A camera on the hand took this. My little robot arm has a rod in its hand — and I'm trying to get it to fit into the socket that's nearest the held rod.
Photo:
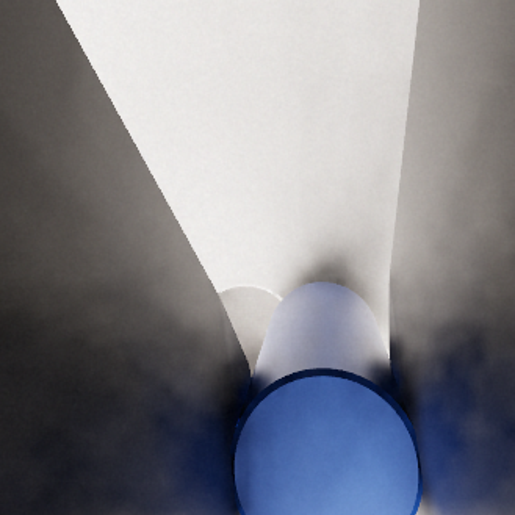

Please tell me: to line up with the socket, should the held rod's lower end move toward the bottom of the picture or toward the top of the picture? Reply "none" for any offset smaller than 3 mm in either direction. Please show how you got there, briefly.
Leading end at [323, 338], socket at [245, 343]
Gap along the axis ≈ 3.6 mm
Pushed straight in, it lands at [320, 336]
Its miss has a component of 7.1 px toward the top of the picture
Scale that way ≈ 7.03 px/mm
Offset = 7.1 / 7.03 = 1.0 mm
So: none

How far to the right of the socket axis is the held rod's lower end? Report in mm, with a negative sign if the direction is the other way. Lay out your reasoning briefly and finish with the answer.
Leading end at [323, 338], socket at [245, 343]
Gap along the axis ≈ 3.6 mm
Pushed straight in, it lands at [320, 336]
Its miss has a component of 74.7 px right
Scale that way ≈ 6.68 px/mm
Offset = 74.7 / 6.68 = 11.2 mm
So: 11.2

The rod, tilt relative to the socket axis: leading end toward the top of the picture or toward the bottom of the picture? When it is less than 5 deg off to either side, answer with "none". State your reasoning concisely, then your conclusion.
Leading end at [323, 338]
30 mm back along its center line: [324, 399]
If it were straight, that would be at [352, 355]
The difference has a component of 44.8 px toward the bottom of the picture
At about 9.88 px/mm, that's 44.8 / 9.88 = 4.5 mm
Its tail end leans asin(4.5 / 30) = 9° that way, so its leading end points toward the top of the picture
So: Up

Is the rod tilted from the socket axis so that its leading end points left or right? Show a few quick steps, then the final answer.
Leading end at [323, 338]
30 mm back along its center line: [324, 399]
If it were straight, that would be at [352, 355]
The difference has a component of 29.3 px left
At about 9.27 px/mm, that's 29.3 / 9.27 = 3.2 mm
Its tail end leans asin(3.2 / 30) = 6° that way, so its leading end points right
So: Right
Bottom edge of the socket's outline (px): [245, 404]
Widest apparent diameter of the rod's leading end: 115 px
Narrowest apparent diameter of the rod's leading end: 110 px
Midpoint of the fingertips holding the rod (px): [317, 404]
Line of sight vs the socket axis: 4 deg
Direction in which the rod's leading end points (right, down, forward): [0.08, 0.10, 0.99]
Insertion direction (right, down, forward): [-0.02, 0.25, 0.97]
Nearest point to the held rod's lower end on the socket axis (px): [246, 345]
